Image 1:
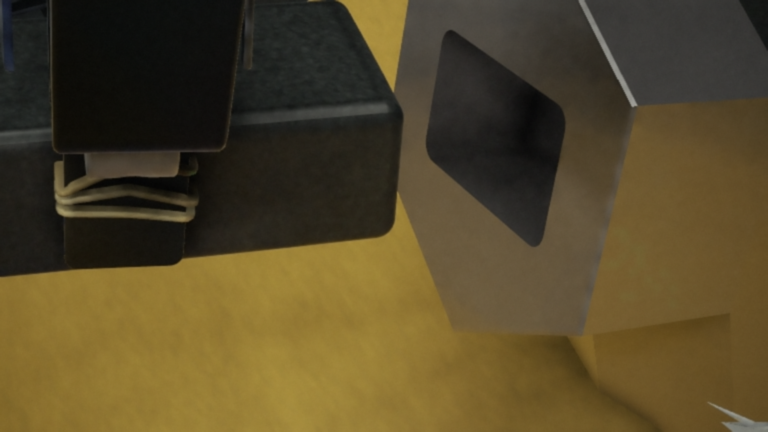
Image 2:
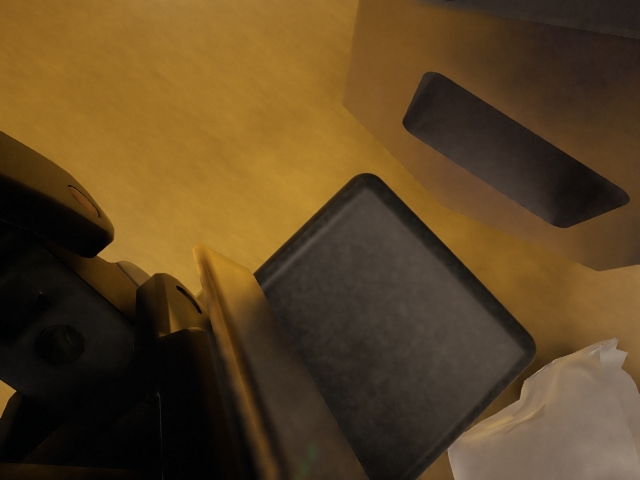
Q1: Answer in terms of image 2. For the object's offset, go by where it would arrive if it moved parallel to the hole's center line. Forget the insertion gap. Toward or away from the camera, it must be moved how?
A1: Away from the camera
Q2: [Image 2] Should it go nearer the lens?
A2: No
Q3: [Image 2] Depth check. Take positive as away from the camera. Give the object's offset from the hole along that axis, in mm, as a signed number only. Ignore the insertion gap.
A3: -6.5
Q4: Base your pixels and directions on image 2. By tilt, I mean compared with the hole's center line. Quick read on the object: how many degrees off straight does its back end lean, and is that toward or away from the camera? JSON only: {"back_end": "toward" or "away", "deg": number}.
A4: {"back_end": "away", "deg": 5}
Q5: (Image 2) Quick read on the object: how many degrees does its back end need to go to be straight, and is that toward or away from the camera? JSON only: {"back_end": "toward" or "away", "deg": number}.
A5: {"back_end": "toward", "deg": 5}
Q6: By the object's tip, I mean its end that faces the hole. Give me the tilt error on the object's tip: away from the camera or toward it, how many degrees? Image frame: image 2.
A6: Toward the camera, 5°
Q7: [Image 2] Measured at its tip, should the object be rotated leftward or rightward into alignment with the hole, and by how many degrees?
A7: Leftward, 13°
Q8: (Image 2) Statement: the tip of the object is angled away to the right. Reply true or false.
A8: true
